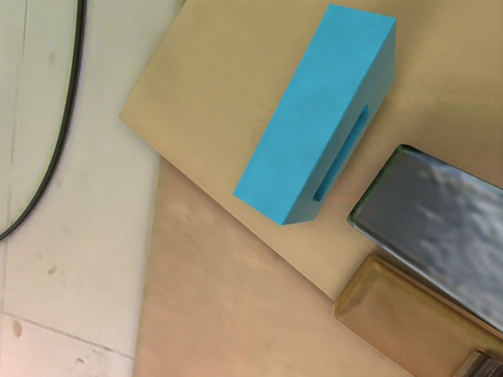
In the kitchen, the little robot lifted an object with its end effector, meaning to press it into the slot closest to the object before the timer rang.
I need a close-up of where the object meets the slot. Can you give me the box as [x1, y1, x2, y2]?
[243, 20, 503, 280]
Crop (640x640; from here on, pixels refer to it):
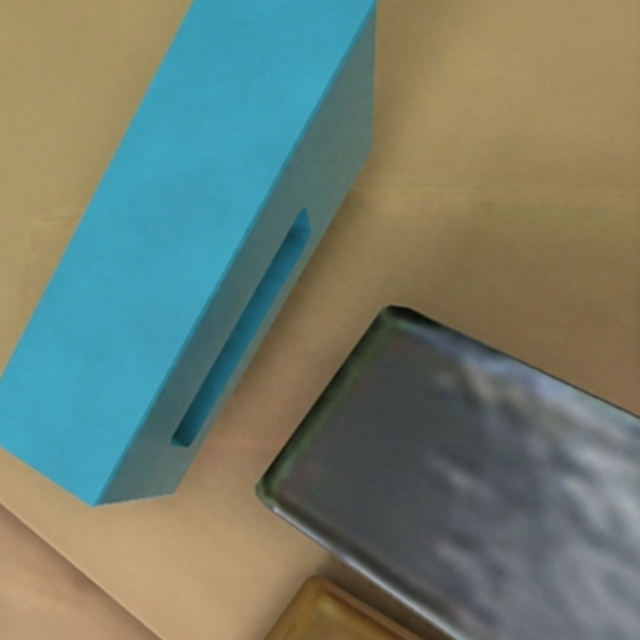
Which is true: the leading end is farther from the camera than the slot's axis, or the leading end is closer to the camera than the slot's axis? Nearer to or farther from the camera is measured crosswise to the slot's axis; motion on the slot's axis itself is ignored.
farther
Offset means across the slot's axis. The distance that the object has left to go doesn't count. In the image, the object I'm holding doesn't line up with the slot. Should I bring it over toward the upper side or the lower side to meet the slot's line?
upper
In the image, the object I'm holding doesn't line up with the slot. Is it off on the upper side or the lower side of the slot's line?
lower
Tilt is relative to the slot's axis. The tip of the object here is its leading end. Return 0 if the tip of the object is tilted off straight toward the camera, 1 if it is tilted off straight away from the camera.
1
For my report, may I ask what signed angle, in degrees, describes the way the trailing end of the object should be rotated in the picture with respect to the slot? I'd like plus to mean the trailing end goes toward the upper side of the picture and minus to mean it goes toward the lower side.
+4°
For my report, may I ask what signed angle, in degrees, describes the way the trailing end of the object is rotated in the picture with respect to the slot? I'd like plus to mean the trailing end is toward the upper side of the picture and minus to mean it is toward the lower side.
-4°
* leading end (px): (321, 404)
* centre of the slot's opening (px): (241, 336)
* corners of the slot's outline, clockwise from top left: (305, 202), (311, 234), (189, 447), (167, 445)
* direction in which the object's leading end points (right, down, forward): [-0.67, -0.54, 0.51]
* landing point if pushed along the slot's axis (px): (242, 365)
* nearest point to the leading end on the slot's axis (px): (329, 377)
